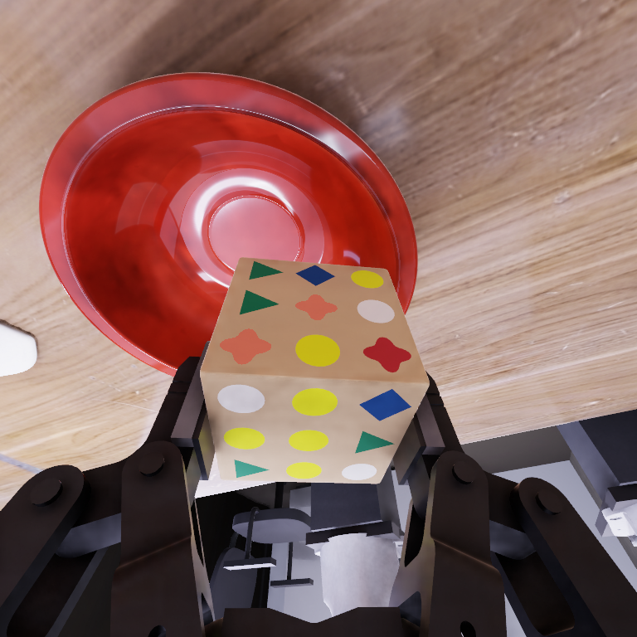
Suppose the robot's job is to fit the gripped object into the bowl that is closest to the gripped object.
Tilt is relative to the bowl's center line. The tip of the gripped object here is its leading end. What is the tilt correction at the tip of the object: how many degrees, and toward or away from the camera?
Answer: 3° toward the camera

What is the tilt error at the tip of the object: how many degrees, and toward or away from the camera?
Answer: 3° away from the camera

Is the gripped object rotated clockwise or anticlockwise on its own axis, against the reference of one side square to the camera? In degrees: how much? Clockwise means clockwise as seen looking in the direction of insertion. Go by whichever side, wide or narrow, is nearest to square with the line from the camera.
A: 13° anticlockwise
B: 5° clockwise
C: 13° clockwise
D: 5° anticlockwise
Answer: B
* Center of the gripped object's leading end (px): (308, 319)
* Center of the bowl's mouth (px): (240, 293)
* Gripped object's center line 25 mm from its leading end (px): (308, 361)
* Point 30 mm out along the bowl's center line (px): (227, 339)
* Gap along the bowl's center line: 18.0 mm
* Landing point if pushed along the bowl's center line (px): (309, 293)
